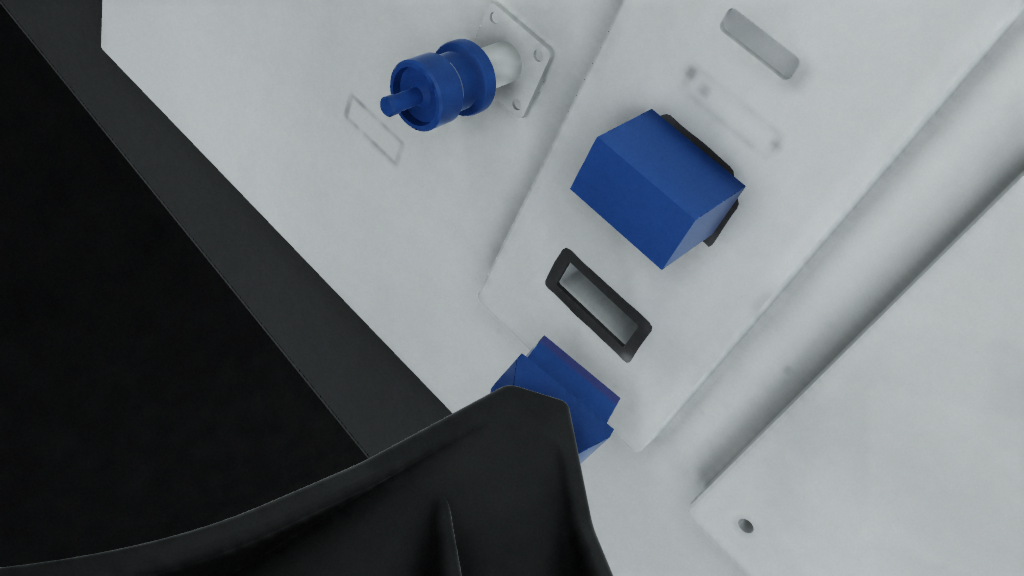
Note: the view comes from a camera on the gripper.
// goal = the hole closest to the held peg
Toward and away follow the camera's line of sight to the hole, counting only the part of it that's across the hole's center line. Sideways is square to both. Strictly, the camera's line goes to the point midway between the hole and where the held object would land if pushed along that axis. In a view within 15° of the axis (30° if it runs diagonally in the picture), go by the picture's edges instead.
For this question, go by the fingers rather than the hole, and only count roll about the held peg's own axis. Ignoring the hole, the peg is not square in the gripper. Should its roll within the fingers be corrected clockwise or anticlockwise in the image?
Anticlockwise
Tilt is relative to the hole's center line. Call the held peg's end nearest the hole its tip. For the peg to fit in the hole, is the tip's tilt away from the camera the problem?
Yes
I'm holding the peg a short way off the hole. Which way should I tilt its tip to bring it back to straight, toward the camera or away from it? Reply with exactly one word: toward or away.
toward
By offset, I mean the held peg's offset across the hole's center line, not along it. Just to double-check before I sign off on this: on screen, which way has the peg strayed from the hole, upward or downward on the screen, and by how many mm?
Downward, 9 mm
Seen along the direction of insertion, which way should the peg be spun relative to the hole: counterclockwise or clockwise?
It should be spun counterclockwise.
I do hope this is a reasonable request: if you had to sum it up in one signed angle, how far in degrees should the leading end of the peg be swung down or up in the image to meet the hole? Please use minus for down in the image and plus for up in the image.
-12°
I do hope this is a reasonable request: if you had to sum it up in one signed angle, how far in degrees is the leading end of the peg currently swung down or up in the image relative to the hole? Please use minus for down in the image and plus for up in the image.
+12°
